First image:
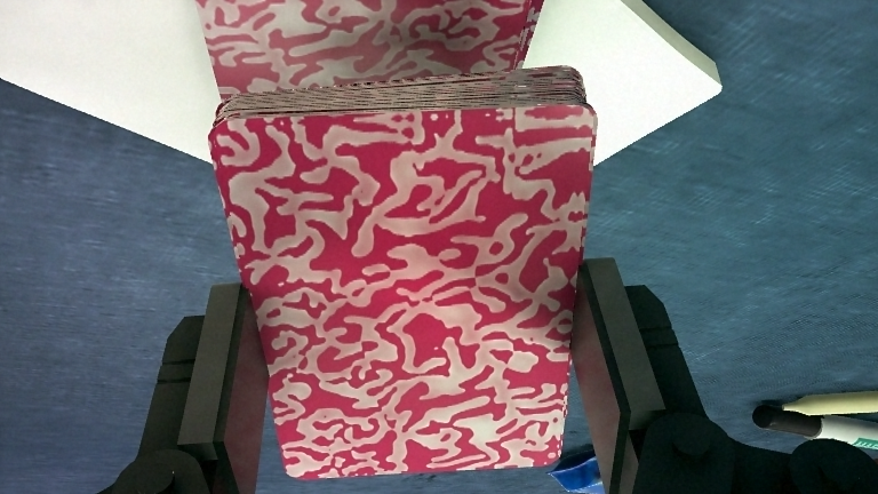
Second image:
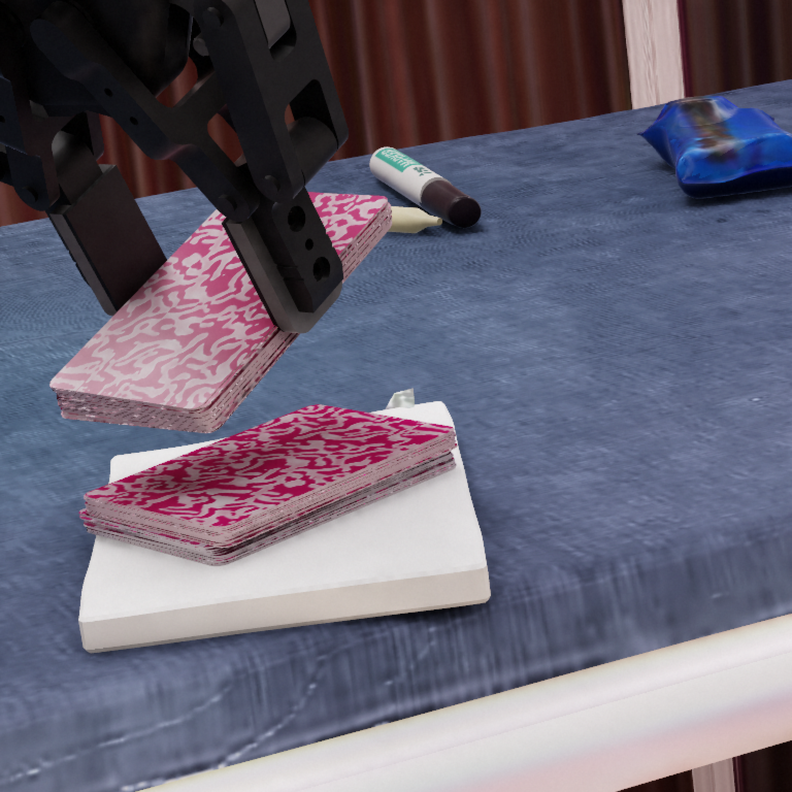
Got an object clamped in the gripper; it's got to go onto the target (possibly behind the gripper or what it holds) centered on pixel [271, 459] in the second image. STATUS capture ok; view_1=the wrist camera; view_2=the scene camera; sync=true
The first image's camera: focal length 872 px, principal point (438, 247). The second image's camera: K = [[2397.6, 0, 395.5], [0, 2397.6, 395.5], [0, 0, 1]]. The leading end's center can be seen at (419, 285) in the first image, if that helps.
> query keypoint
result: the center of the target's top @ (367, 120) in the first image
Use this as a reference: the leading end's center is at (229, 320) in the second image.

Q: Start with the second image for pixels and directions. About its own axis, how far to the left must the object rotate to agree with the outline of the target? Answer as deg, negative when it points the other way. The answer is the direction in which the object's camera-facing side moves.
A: 6
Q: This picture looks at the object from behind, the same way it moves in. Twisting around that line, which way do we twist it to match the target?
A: Clockwise.
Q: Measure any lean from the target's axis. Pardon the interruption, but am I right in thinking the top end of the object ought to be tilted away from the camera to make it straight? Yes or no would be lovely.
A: Yes
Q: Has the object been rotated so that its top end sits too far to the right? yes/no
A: no
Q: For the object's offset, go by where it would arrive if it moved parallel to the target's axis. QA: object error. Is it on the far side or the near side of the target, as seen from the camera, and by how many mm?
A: Far side, 6 mm
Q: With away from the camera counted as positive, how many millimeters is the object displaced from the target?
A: 6 mm
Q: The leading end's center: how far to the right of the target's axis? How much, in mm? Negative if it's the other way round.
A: -6
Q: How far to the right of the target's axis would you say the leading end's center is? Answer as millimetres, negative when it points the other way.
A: -6
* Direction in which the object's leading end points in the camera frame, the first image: [-0.05, -0.63, 0.77]
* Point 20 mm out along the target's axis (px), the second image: (262, 388)
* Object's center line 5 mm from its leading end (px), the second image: (222, 305)
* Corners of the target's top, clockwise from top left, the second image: (76, 492), (313, 403), (461, 427), (222, 524)
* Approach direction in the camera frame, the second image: [0.11, 0.96, 0.27]
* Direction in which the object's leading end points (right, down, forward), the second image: [0.36, 0.76, 0.54]
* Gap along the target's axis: 38 mm
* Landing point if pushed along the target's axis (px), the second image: (248, 456)
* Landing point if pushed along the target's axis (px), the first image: (409, 117)
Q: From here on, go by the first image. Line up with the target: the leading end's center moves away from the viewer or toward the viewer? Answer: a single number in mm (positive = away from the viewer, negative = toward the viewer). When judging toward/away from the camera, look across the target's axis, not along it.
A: 0
